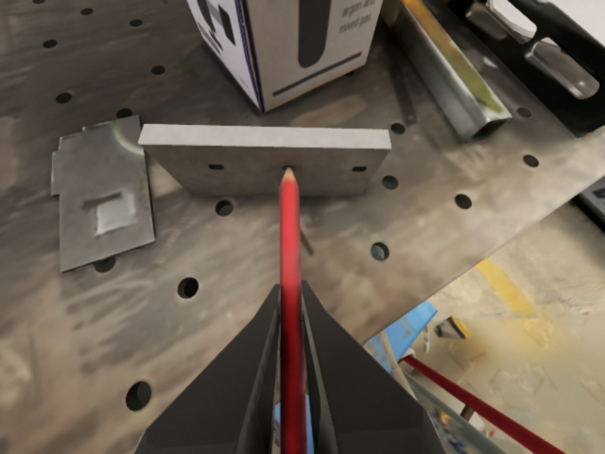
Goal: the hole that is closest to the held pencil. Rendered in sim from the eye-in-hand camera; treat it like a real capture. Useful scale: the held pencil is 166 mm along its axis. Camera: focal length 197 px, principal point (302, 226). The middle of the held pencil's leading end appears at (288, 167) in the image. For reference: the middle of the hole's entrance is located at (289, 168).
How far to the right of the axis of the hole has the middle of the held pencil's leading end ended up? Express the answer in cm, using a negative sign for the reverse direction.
-0.01

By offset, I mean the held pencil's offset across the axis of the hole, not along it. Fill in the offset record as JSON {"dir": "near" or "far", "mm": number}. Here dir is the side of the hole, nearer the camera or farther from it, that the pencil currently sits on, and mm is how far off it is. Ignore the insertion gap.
{"dir": "near", "mm": 4.6}

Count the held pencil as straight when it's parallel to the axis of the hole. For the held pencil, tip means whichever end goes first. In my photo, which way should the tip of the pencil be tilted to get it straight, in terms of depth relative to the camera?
Away from the camera
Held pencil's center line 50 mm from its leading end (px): (290, 237)
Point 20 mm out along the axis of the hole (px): (288, 192)
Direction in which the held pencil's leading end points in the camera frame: [-0.04, -0.96, 0.29]
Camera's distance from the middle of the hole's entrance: 14.9 cm

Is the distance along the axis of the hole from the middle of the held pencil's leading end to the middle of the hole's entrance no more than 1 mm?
No
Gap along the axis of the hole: 0.30 cm
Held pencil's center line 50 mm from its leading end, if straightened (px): (288, 236)
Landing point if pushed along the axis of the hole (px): (288, 164)
